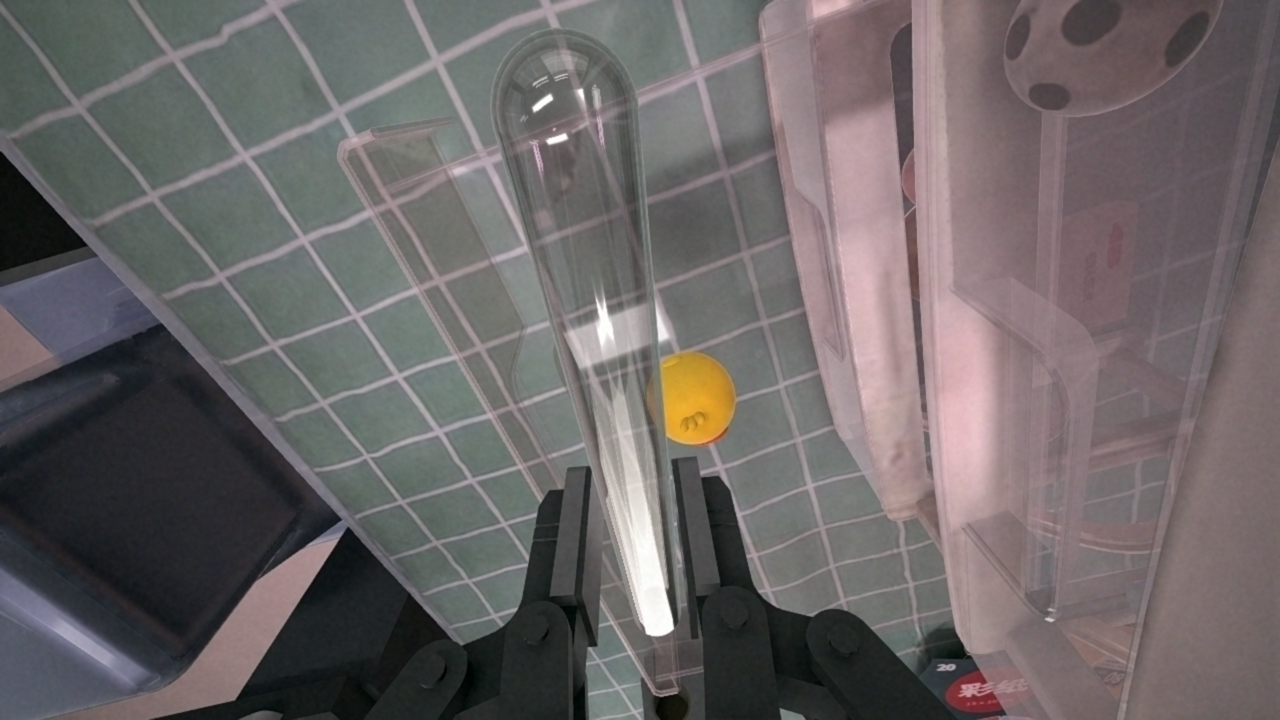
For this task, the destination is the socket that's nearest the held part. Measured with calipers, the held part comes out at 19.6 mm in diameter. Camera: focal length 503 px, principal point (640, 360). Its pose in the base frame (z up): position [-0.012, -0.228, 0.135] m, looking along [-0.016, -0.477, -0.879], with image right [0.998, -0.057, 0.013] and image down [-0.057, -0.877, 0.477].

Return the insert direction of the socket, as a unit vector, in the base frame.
[0.03, -0.97, -0.24]
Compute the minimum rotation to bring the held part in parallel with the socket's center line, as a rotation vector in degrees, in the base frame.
[-3, 0, 0]
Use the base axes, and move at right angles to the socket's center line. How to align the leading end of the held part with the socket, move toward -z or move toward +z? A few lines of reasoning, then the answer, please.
Move to the right ≈ -1.8 mm, along [1.00, 0.02, 0.03]
Move toward the bottom of the picture ≈ -11.5 mm, along [-0.03, -0.24, 0.97]
z: -1.8 × 0.03 + -11.5 × 0.97 = -11.2 mm
Answer: -z
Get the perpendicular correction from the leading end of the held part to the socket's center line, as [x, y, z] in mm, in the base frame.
[-1.5, 2.7, -11.2]
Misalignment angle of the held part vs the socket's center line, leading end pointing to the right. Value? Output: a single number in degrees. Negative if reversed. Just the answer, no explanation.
0
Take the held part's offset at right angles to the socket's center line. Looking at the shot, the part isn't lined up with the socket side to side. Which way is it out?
Right
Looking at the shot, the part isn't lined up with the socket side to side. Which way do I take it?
Left
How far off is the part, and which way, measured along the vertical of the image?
11.5 mm toward the bottom
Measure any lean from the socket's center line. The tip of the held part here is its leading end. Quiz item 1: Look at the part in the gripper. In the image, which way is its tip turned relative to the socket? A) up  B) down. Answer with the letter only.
A
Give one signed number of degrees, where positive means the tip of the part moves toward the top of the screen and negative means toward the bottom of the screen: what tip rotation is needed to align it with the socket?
-3
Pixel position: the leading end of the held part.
(657, 610)
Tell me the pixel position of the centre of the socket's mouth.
(670, 702)
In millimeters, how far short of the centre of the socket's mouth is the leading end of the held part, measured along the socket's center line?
Can't tell exactly from nearly end-on: roughly 148 to 188 mm. A side view would help.
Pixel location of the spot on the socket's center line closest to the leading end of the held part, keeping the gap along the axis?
(652, 581)
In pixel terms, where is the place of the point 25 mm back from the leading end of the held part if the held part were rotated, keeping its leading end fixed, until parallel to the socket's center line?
(652, 582)
